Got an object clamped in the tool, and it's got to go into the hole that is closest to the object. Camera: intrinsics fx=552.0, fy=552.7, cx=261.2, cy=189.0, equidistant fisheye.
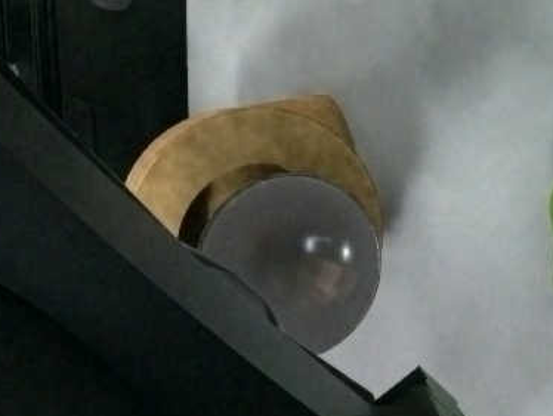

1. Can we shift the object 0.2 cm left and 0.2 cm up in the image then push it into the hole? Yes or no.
No. Tilt the object's back end 4° right and 3° down in the image, pivoting on its leading end. Then make that move, and push it straight in.
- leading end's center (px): x=269, y=253
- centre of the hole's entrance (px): x=261, y=247
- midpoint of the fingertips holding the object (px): x=232, y=299
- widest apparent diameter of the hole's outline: 169 px
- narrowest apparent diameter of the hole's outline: 157 px
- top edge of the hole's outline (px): x=261, y=161
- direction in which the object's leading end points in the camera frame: [-0.23, -0.06, 0.97]
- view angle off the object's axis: 17°
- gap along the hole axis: 0.1 cm
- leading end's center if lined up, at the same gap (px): x=262, y=247
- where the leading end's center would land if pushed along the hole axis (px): x=268, y=253
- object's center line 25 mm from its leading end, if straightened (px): x=298, y=274
